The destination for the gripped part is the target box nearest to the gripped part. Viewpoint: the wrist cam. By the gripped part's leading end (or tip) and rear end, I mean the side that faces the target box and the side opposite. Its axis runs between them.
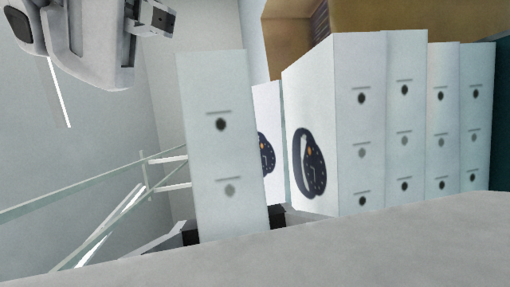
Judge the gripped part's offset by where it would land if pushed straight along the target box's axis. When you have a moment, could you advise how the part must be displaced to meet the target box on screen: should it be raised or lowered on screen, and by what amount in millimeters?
Raised, 14 mm
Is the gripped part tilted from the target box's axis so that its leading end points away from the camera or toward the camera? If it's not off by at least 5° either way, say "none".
none
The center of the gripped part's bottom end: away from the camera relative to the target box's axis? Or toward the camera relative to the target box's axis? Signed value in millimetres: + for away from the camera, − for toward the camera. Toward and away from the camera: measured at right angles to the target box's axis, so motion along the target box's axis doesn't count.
-7
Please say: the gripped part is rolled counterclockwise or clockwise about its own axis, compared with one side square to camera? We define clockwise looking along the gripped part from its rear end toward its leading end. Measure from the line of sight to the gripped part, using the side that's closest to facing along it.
clockwise
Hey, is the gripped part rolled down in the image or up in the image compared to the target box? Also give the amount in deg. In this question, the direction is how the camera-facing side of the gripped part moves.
8° up
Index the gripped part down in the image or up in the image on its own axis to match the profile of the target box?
down
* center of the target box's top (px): (305, 163)
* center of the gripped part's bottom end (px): (255, 190)
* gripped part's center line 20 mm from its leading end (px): (227, 195)
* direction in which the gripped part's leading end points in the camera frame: [0.98, -0.13, 0.14]
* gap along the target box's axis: 45 mm
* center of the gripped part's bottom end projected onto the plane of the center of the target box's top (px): (313, 180)
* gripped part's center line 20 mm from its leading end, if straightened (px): (227, 196)
